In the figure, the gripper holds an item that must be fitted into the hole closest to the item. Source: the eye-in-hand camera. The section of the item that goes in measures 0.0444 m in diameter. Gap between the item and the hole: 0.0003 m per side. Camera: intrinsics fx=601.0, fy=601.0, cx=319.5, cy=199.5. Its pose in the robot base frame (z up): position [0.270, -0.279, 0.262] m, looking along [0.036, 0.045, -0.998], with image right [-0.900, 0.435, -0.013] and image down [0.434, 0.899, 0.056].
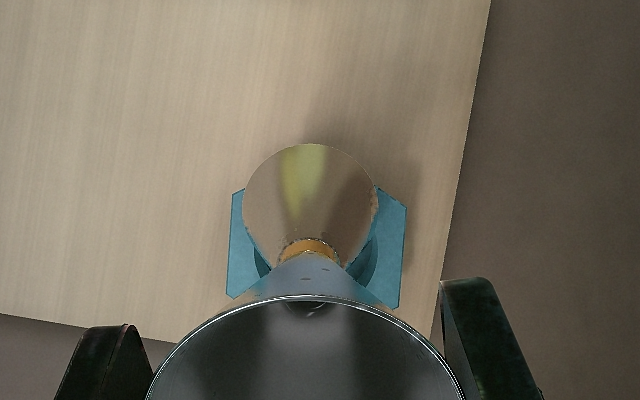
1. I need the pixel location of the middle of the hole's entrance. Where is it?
[315, 251]

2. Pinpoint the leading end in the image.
[310, 210]

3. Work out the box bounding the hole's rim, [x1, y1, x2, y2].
[254, 189, 377, 312]

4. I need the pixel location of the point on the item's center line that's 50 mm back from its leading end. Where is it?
[308, 269]

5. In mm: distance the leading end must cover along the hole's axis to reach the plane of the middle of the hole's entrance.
Can't tell exactly from nearly end-on: about 16 to 39 mm. A look from the side would help.

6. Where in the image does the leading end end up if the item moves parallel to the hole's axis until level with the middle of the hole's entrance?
[312, 206]

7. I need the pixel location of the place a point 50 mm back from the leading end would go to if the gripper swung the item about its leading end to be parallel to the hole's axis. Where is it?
[304, 226]

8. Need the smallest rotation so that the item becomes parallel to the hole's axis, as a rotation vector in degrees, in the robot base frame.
[12, -4, 0]

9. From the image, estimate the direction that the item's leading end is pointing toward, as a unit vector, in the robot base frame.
[-0.08, -0.21, -0.98]

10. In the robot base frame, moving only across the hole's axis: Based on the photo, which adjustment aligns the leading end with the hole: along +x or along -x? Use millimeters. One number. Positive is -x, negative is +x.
-5.8

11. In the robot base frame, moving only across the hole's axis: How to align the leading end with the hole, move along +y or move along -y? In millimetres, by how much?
+y, 15.2 mm

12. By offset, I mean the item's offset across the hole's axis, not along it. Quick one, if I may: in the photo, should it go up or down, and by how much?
Down, 16.2 mm

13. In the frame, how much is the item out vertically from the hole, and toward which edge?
16.2 mm, toward the top edge

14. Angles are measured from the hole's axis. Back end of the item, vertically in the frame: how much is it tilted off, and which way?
13°, down

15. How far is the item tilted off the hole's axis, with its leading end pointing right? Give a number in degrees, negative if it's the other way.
-1

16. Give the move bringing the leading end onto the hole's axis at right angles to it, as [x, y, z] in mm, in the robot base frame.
[5.8, 15.2, 0.0]

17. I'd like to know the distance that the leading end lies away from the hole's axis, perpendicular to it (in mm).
16.3 mm
